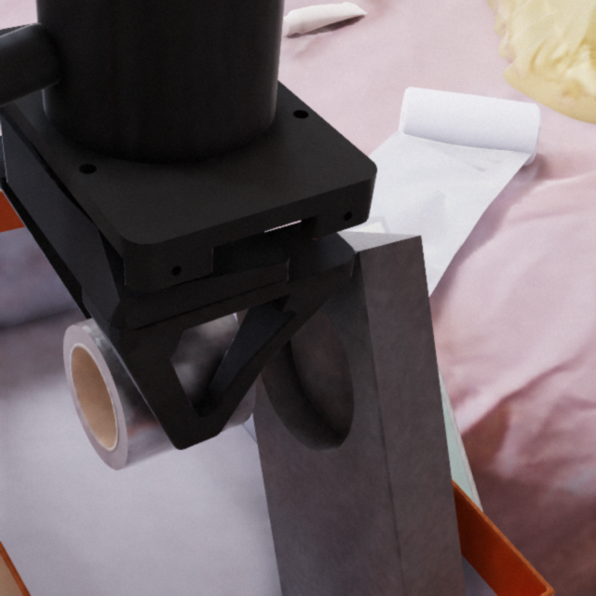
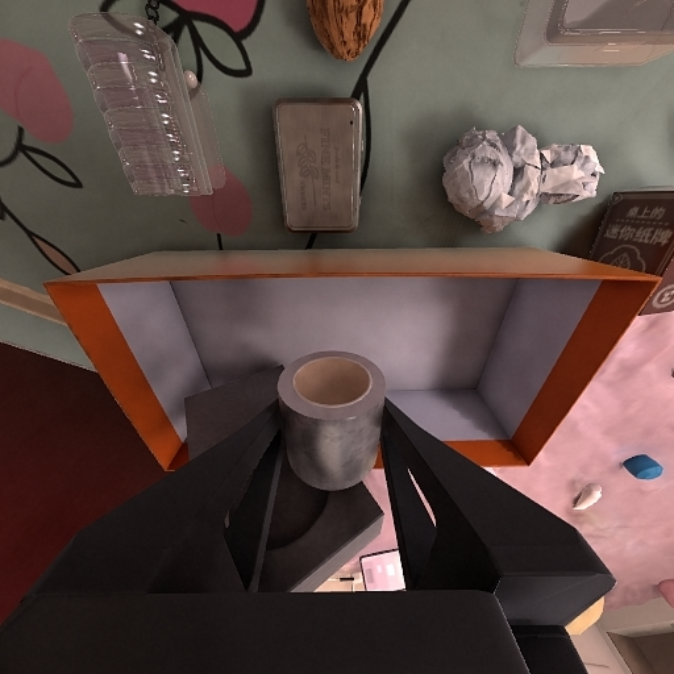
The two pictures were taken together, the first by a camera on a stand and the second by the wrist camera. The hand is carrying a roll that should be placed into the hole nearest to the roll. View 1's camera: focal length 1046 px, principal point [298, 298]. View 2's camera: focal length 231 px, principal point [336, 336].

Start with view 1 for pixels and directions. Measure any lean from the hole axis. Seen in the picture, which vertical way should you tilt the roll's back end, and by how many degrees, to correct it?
Up, 2°
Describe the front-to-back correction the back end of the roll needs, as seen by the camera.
Leaning toward the camera
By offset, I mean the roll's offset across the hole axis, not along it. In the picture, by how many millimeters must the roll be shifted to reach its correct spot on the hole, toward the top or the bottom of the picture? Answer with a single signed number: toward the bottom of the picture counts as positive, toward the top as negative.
+12 mm
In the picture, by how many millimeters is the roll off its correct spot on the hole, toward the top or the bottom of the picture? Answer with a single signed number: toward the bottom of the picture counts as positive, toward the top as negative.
-12 mm
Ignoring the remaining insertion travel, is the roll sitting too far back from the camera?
Yes.
